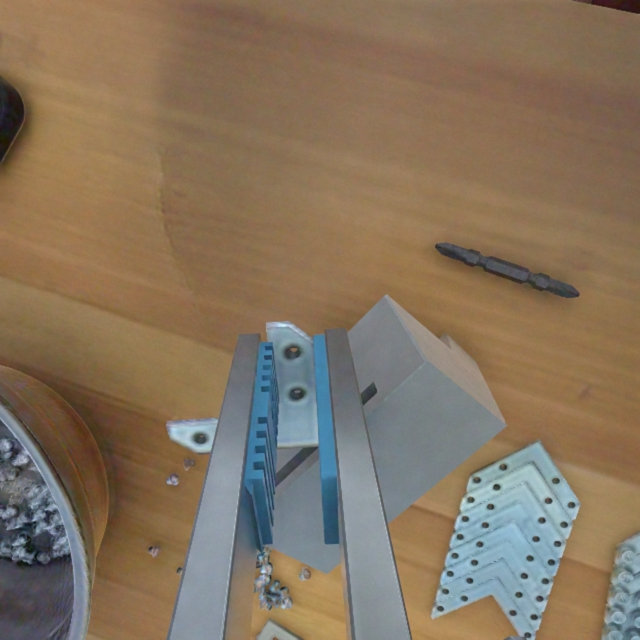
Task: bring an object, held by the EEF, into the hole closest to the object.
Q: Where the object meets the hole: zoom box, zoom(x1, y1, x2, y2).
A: zoom(180, 310, 450, 580)
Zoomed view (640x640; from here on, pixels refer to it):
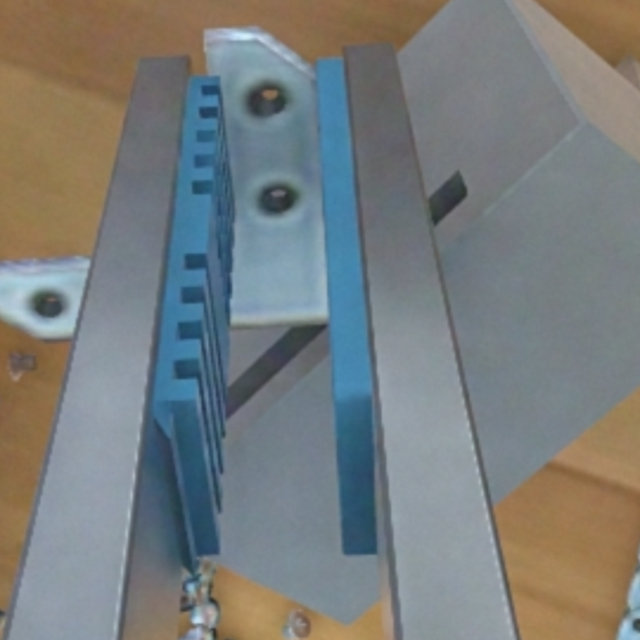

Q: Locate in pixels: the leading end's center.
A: [339, 318]

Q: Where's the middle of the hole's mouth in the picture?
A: [325, 311]

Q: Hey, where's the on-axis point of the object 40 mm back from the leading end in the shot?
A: [87, 165]

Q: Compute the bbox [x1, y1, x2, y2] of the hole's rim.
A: [197, 169, 469, 446]

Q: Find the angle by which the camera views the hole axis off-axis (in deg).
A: 59 deg

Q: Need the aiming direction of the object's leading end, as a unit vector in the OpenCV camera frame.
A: [0.73, 0.55, 0.40]

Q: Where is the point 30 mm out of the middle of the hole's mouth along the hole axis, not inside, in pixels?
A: [147, 201]

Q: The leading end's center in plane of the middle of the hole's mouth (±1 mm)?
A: yes

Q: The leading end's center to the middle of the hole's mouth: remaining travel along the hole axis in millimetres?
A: 0.6 mm

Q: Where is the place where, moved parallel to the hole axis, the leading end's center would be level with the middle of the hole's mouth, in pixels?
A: [343, 320]

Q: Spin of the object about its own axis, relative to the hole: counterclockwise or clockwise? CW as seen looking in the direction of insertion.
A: clockwise

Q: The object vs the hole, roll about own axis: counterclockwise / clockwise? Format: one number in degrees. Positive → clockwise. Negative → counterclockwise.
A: 7

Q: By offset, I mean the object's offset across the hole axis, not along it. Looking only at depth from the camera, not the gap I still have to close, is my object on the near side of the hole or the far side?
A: It's on the near side.

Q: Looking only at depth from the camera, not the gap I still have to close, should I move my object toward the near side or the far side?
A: Toward the far side.

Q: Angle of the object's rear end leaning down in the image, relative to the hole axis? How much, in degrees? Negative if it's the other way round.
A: 1
